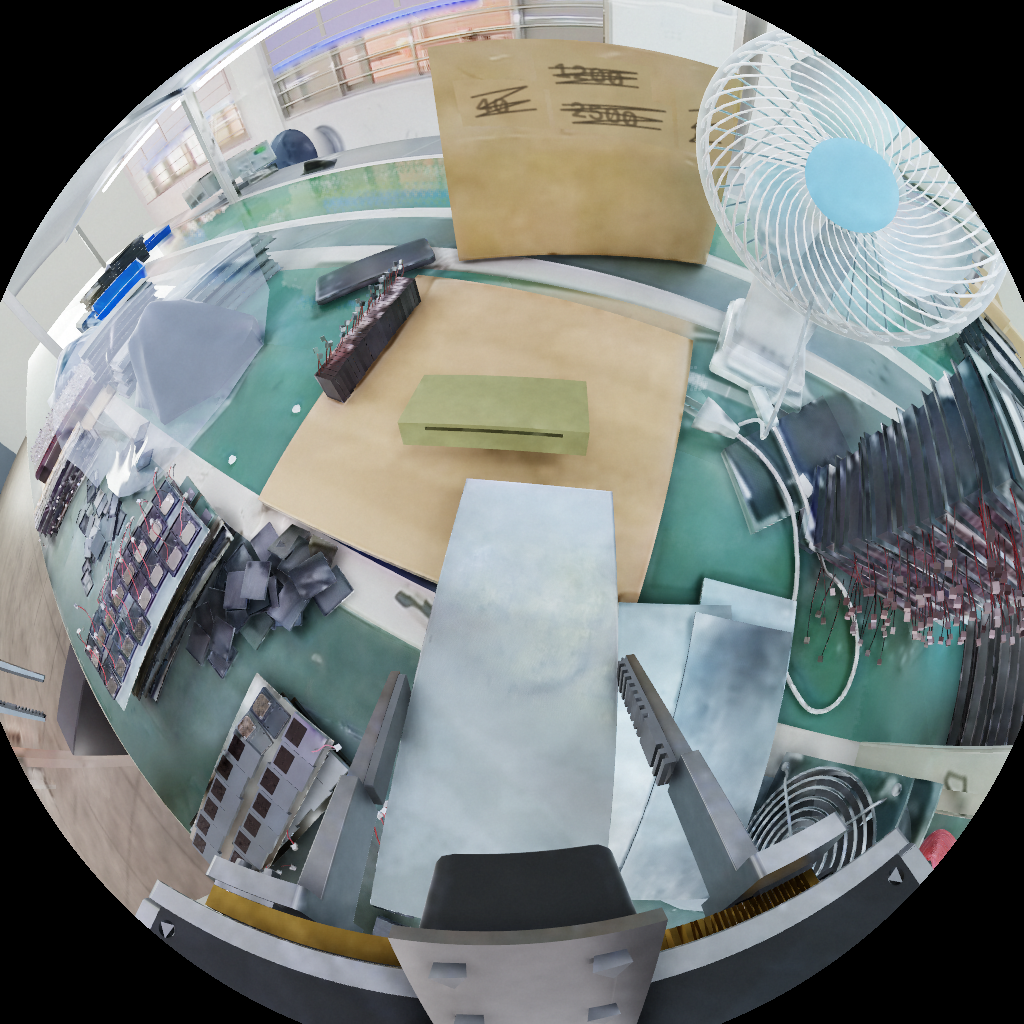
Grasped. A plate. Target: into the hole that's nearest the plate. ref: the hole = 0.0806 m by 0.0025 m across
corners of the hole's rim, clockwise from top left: (424, 426), (563, 434), (562, 437), (425, 430)

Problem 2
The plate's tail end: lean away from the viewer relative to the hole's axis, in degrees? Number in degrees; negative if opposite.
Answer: -0.2
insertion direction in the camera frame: [0.12, -0.76, 0.63]
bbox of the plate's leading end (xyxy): [467, 478, 612, 492]
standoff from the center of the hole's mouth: 27.3 mm

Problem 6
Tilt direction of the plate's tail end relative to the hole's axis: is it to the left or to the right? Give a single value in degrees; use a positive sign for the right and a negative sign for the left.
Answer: -0.4

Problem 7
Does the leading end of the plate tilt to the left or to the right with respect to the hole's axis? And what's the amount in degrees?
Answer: 0.4° right
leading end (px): (539, 485)

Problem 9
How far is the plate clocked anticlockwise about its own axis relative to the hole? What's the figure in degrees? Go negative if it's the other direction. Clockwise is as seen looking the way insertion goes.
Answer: -0.6
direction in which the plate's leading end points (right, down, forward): [0.12, -0.76, 0.64]

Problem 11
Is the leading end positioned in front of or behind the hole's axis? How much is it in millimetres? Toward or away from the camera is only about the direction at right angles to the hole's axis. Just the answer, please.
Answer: 9.2 mm behind

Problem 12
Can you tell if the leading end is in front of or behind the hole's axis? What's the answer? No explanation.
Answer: behind
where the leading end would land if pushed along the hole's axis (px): (542, 451)
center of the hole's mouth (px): (492, 431)
